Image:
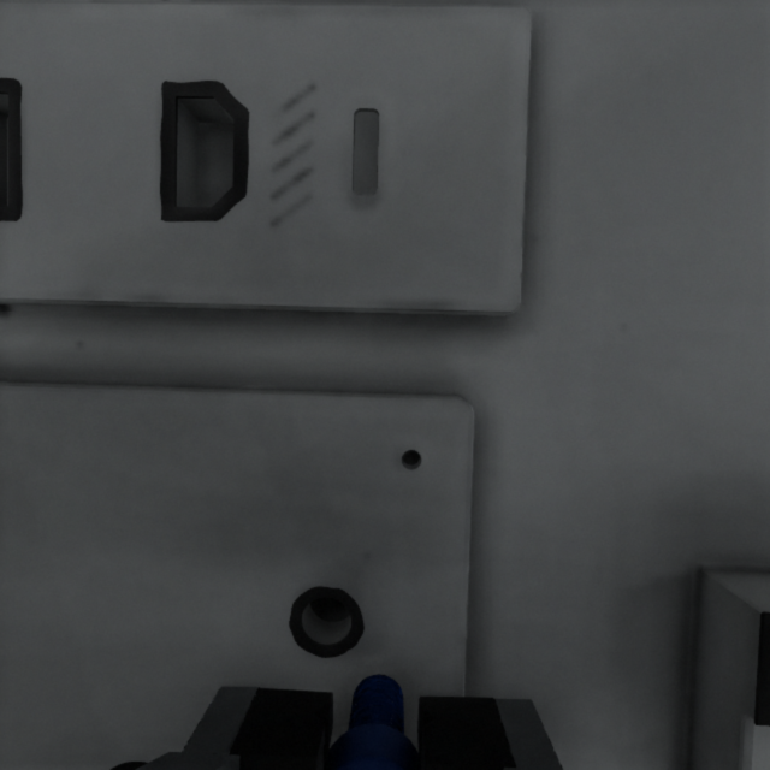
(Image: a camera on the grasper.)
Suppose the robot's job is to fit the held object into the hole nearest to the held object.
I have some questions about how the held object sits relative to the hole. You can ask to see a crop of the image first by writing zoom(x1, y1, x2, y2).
zoom(200, 480, 490, 770)
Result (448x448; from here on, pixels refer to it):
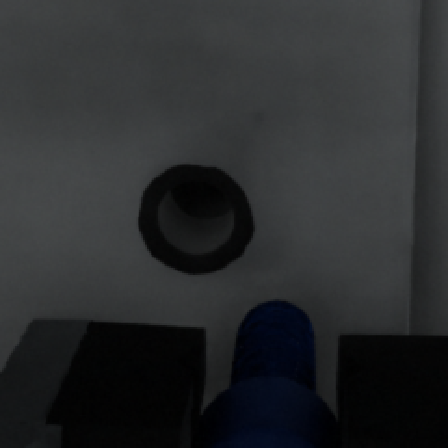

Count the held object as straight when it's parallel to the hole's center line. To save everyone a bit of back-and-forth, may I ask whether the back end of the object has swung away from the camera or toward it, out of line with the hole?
Toward

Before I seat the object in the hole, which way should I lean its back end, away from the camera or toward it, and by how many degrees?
Away from the camera, by 5 degrees.

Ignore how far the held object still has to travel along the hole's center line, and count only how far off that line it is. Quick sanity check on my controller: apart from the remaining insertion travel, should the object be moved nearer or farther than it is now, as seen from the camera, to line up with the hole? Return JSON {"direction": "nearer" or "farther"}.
{"direction": "nearer"}

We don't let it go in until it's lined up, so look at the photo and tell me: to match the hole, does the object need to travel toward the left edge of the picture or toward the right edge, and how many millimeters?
Toward the left edge, 10.8 mm
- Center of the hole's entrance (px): (195, 219)
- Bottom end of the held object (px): (276, 337)
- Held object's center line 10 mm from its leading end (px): (272, 387)
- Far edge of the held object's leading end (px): (269, 376)
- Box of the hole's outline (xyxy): [156, 181, 234, 258]
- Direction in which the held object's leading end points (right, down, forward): [0.02, 0.04, 1.00]
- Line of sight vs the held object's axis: 25 deg
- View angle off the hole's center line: 25 deg
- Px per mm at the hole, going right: 8.9
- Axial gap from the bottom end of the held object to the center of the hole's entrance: 7.6 mm
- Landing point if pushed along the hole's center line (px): (278, 299)
